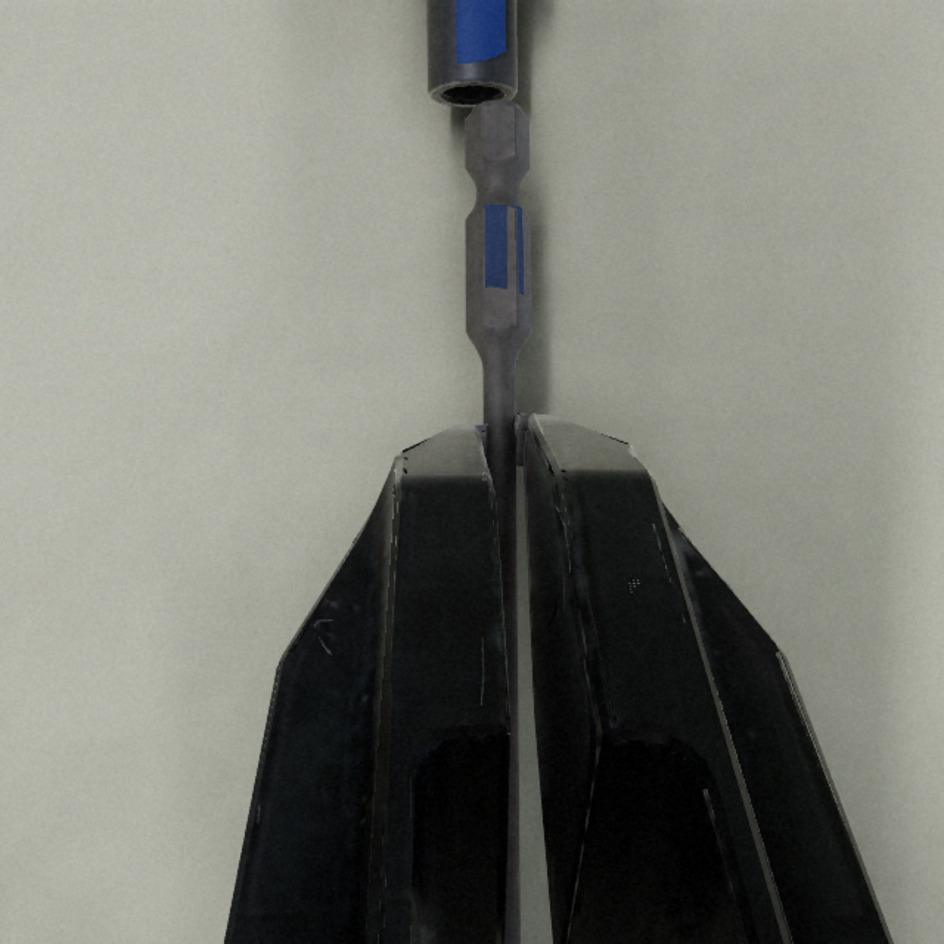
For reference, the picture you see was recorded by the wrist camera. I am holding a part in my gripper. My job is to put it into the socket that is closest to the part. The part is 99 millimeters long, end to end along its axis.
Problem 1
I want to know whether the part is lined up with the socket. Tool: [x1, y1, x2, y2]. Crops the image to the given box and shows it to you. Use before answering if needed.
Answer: [280, 0, 720, 440]
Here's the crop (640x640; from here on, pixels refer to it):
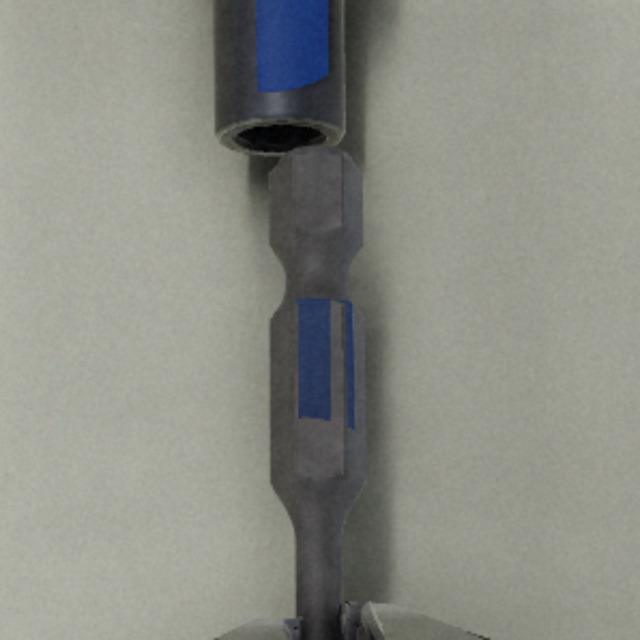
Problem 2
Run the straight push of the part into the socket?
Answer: Not yet. Tilt the part's tail end 13.4 degrees to the far side, pivoting on its leading end. Move the part 3 mm left and 5 mm to the far side. Then push it straight in.
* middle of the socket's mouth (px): (280, 139)
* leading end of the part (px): (315, 162)
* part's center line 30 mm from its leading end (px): (318, 546)
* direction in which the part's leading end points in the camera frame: [0.00, -0.99, 0.16]
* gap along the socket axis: 3 mm
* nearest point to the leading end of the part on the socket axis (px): (280, 180)
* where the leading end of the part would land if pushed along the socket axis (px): (315, 119)
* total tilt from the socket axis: 13.4 degrees
